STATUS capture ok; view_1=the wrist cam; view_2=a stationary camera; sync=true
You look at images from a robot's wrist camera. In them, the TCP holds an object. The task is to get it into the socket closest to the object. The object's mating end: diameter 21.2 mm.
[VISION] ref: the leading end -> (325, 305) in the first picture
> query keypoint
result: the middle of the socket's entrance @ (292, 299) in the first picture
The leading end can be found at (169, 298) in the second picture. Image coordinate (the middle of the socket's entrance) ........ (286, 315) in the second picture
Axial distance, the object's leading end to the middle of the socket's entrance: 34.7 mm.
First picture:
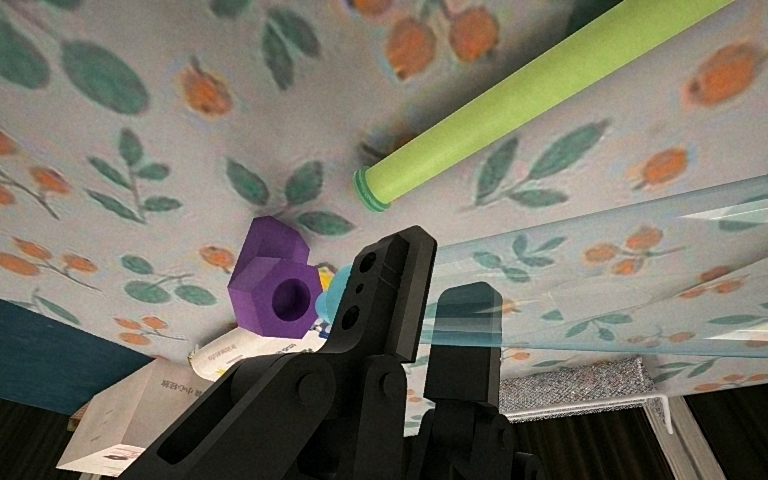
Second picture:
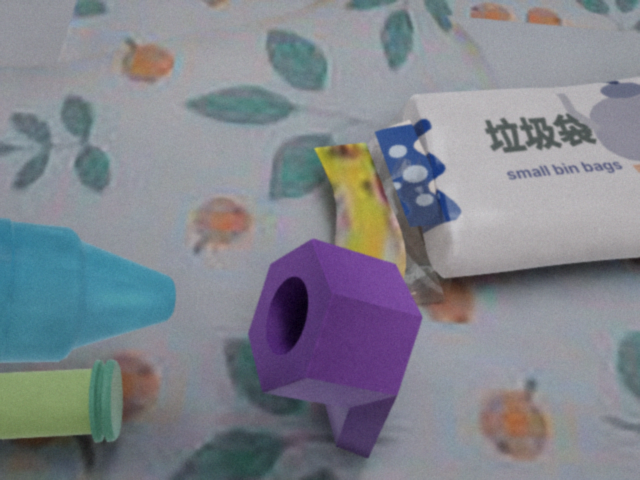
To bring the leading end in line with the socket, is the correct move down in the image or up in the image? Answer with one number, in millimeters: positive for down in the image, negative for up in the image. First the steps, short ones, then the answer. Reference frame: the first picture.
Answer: Leading end at (325, 305), socket at (292, 299)
Gap along the axis ≈ 34.7 mm
Pushed straight in, it lands at (286, 297)
Its miss has a component of 1.5 px up in the image
Scale that way ≈ 1.98 px/mm
Offset = 1.5 / 1.98 = 0.8 mm
Answer: +0.8
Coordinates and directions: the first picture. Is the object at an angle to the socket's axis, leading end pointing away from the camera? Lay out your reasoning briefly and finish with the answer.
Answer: If it were straight, the object would be seen about 36° from end-on
It's seen about 32° from end-on
Its tail end leans 36 - 32 = 4° towards the camera, so its leading end points away from the camera
Answer: Yes
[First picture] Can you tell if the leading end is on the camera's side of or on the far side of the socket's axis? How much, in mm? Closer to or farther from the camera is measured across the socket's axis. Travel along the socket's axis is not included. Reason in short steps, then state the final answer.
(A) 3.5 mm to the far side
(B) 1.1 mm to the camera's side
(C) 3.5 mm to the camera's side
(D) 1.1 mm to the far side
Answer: The first picture: leading end at (325, 305), socket at (292, 299)
The second picture: leading end at (169, 298), socket at (286, 315)
Let g be the gap along the axis, d the offset away from the first picture's camera, and s the offset downward in the first picture
s ≈ -0.7 mm
In the first picture it looks 14.7 mm out along the axis: 0.51 g + 0.86 d = 14.7
In the second picture it looks 29.5 mm out along the axis: 0.88 g + 0.36 d - 0.32 s = 29.5
Solving: g = 34.7 mm, d = -3.5 mm
Answer: C
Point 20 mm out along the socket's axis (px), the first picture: (313, 304)
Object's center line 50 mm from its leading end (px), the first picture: (403, 298)
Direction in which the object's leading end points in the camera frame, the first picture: [-0.65, 0.19, 0.73]
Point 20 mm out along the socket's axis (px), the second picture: (221, 299)
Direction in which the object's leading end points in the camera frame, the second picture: [0.88, 0.08, 0.47]
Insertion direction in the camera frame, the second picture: [0.83, 0.26, 0.49]
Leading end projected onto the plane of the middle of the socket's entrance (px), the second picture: (287, 326)
